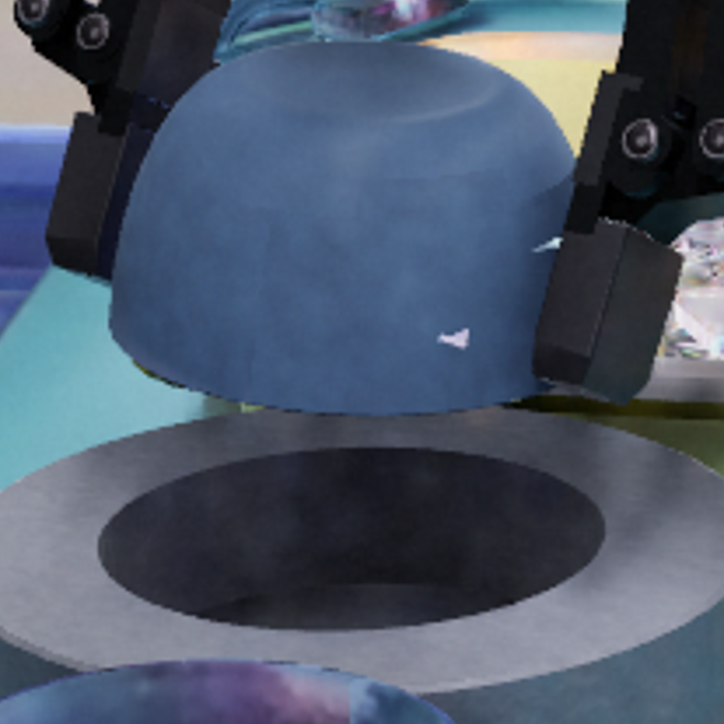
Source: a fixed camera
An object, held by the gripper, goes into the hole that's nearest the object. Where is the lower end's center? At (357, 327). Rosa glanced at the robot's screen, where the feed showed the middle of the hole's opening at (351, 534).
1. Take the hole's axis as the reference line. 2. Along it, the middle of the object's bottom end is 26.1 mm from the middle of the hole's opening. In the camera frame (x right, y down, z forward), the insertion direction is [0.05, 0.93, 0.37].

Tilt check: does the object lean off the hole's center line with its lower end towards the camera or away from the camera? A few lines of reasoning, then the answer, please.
Lower end at (357, 327)
30 mm back along its center line: (365, 95)
If it were straight, that would be at (347, 93)
The difference has a component of 1.9 px towards the camera
At about 2.21 px/mm, that's 1.9 / 2.21 = 0.9 mm
Its rear end leans asin(0.9 / 30) = 2° that way, so its lower end points away from the camera
Answer: away

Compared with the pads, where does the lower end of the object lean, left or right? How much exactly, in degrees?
0 deg

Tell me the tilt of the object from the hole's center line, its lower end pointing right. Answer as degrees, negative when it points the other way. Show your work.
Lower end at (357, 327)
30 mm back along its center line: (365, 95)
If it were straight, that would be at (347, 93)
The difference has a component of 17.1 px right
At about 8.22 px/mm, that's 17.1 / 8.22 = 2.1 mm
Its rear end leans asin(2.1 / 30) = 4° that way, so its lower end points left
Answer: -4

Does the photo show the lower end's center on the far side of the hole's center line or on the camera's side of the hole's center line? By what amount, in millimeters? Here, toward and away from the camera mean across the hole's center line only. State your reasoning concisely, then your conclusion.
Lower end at (357, 327), hole at (351, 534)
Gap along the axis ≈ 26.1 mm
Pushed straight in, it lands at (365, 523)
Its miss has a component of 10.0 px away from the camera
Scale that way ≈ 2.85 px/mm
Offset = 10.0 / 2.85 = 3.5 mm
Answer: 3.5 mm to the far side

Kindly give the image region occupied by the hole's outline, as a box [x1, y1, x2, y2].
[97, 447, 604, 631]

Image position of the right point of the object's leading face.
(606, 333)

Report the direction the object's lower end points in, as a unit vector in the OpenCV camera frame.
[-0.02, 0.92, 0.40]

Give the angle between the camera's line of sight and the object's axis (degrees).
70
